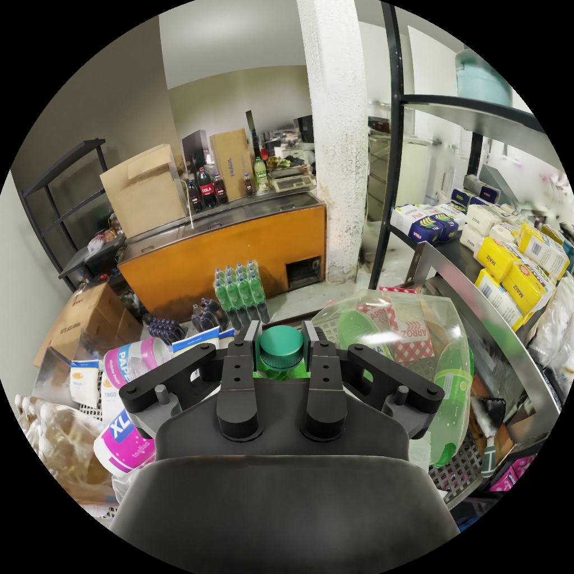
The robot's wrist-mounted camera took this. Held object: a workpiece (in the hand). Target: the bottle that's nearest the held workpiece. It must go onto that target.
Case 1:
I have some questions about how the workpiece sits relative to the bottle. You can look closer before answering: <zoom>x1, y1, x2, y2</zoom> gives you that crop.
<zoom>200, 290, 340, 430</zoom>
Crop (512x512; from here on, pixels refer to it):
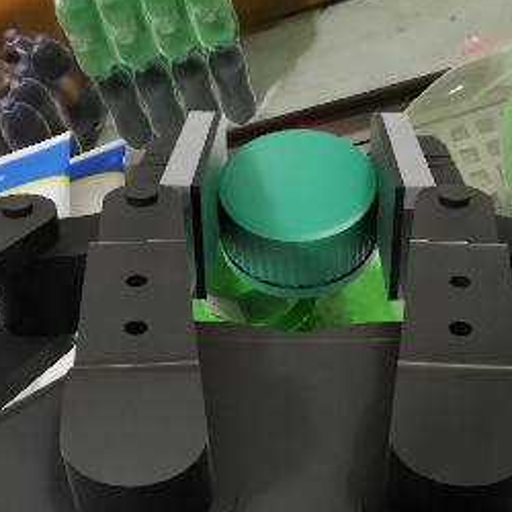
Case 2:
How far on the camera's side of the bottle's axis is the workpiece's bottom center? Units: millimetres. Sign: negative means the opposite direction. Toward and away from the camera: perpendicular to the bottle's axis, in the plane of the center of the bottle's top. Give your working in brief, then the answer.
Bottom at (299, 236), bottle at (237, 246)
Gap along the axis ≈ 5.8 mm
Pushed straight on, it lands at (302, 249)
Its miss has a component of 23.1 px nearer to the camera
Scale that way ≈ 4.16 px/mm
Offset = 23.1 / 4.16 = 5.6 mm
Answer: 5.6
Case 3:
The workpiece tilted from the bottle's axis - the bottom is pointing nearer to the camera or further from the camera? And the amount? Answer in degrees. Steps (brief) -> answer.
Bottom at (299, 236)
10 mm back along its center line: (298, 202)
If it were straight, that would be at (292, 211)
The difference has a component of 7.9 px further from the camera
At about 4.46 px/mm, that's 7.9 / 4.46 = 1.8 mm
Its upper end leans asin(1.8 / 10) = 10° that way, so its bottom points nearer to the camera
Answer: Nearer, 10 deg
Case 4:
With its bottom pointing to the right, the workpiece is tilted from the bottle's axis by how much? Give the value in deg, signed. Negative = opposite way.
-9
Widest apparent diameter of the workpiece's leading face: 157 px
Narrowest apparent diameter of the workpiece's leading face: 116 px
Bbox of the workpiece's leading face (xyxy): [221, 181, 377, 298]
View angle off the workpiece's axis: 41 deg
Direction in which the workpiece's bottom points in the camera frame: [0.01, 0.86, 0.51]
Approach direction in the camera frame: [0.10, 0.72, 0.68]
